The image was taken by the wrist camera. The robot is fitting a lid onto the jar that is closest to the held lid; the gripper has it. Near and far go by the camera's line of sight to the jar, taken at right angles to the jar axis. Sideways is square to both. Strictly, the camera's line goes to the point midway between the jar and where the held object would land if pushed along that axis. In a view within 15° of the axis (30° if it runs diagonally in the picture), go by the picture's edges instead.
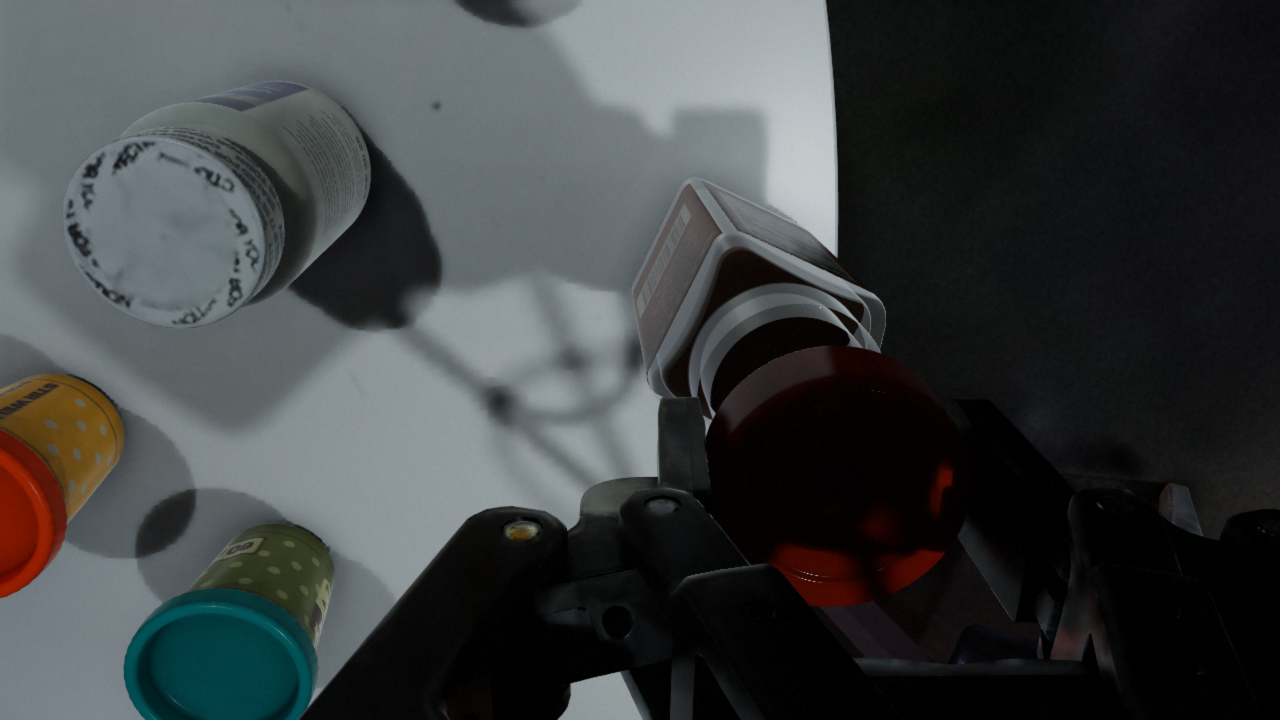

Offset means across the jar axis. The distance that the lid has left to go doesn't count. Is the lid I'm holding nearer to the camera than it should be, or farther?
It's farther than it should be.

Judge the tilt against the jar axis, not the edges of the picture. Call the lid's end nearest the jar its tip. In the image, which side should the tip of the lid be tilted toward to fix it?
Left
